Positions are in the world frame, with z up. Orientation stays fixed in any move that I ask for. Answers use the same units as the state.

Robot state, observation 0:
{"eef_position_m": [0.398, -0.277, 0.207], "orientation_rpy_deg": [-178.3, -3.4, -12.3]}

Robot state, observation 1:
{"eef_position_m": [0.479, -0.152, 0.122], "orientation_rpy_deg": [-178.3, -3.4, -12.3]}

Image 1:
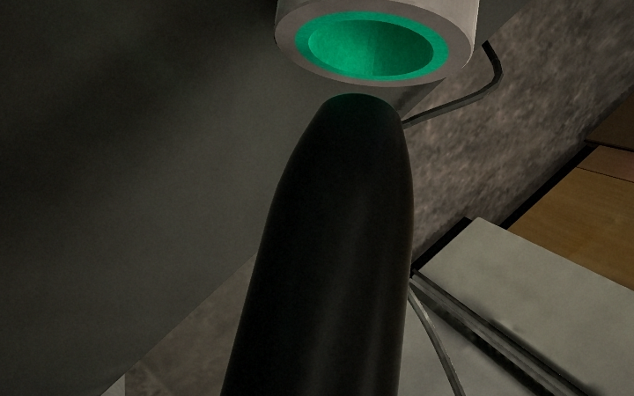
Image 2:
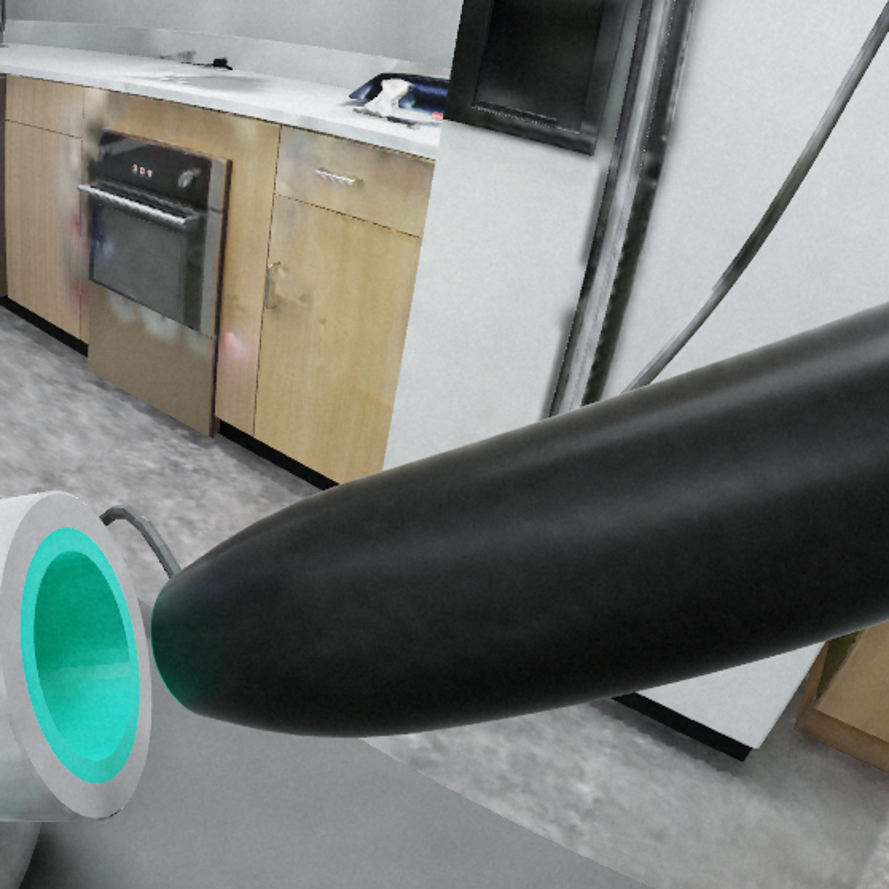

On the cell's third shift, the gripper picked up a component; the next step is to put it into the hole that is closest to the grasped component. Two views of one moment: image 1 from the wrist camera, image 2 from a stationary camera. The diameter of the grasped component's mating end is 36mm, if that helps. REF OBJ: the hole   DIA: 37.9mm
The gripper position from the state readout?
[0.479, -0.152, 0.122]

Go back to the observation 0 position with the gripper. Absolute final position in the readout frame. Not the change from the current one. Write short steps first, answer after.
Now at [0.479, -0.152, 0.122]
Move by [-0.081, -0.125, 0.085]
x: 0.479 - 0.081 = 0.398
y: -0.152 - 0.125 = -0.277
z: 0.122 + 0.085 = 0.207
=> [0.398, -0.277, 0.207]

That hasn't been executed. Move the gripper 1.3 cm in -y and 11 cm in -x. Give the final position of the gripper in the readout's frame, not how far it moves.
[0.369, -0.165, 0.122]
